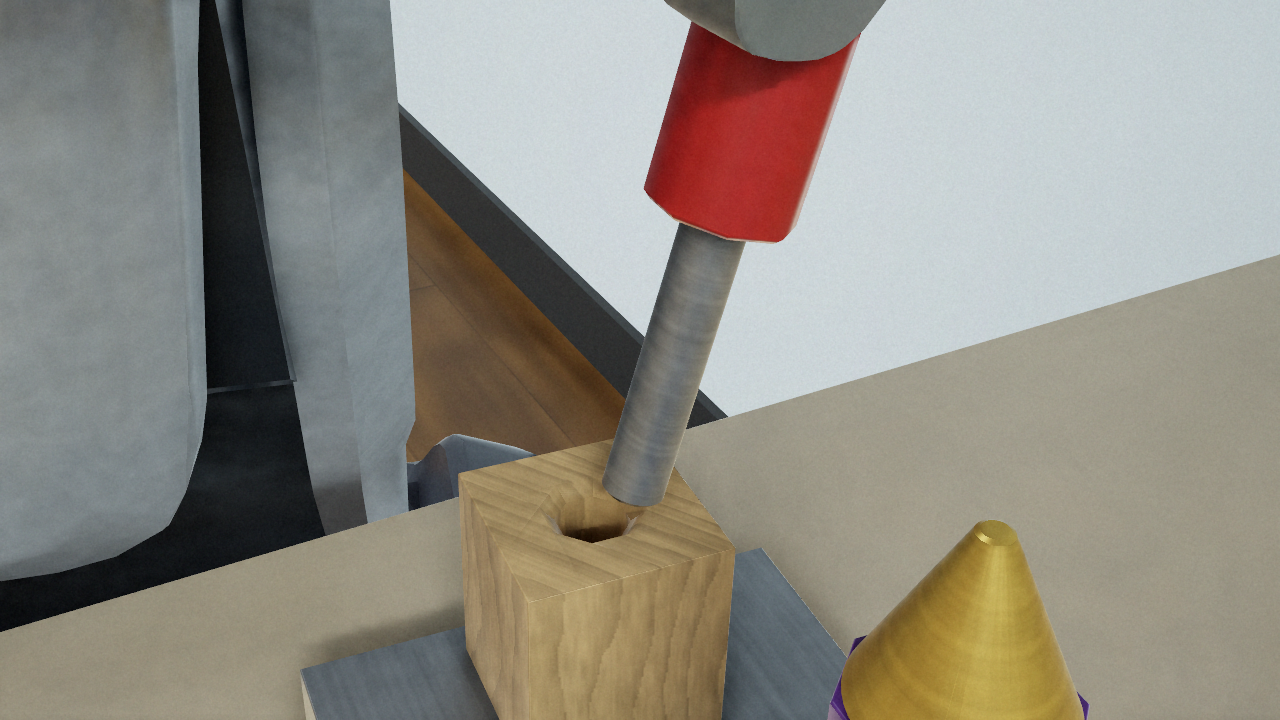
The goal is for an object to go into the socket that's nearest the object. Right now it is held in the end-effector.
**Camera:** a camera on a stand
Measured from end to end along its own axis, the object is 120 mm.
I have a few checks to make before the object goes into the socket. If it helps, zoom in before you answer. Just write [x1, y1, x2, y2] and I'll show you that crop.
[420, 280, 810, 670]
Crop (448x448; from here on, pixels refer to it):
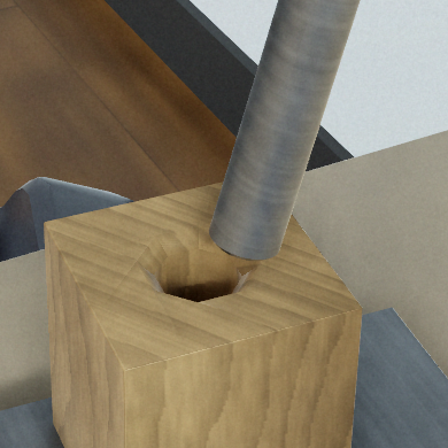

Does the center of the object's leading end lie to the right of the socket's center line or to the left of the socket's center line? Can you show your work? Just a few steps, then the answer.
Leading end at [243, 243], socket at [198, 262]
Gap along the axis ≈ 8.3 mm
Pushed straight in, it lands at [241, 299]
Its miss has a component of 43.7 px to the right
Scale that way ≈ 8.34 px/mm
Offset = 43.7 / 8.34 = 5.2 mm
Final answer: right

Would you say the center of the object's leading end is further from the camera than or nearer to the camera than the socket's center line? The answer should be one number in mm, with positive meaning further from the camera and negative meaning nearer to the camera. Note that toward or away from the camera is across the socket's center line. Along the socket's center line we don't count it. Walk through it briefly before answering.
Leading end at [243, 243], socket at [198, 262]
Gap along the axis ≈ 8.3 mm
Pushed straight in, it lands at [241, 299]
Its miss has a component of 36.1 px nearer to the camera
Scale that way ≈ 5.23 px/mm
Offset = 36.1 / 5.23 = 6.9 mm
Final answer: -6.9

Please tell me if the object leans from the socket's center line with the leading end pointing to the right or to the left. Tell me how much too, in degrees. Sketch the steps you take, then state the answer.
Leading end at [243, 243]
30 mm back along its center line: [315, 10]
If it were straight, that would be at [250, 17]
The difference has a component of 66.4 px to the right
At about 9.34 px/mm, that's 66.4 / 9.34 = 7.1 mm
Its rear end leans asin(7.1 / 30) = 14° that way, so its leading end points to the left
Final answer: 14 degrees left

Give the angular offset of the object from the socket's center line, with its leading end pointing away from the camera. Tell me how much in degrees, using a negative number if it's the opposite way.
-8

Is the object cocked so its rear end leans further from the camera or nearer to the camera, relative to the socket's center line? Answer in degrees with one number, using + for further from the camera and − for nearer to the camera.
8
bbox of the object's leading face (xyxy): [207, 223, 278, 264]
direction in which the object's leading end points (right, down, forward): [-0.27, 0.88, 0.40]
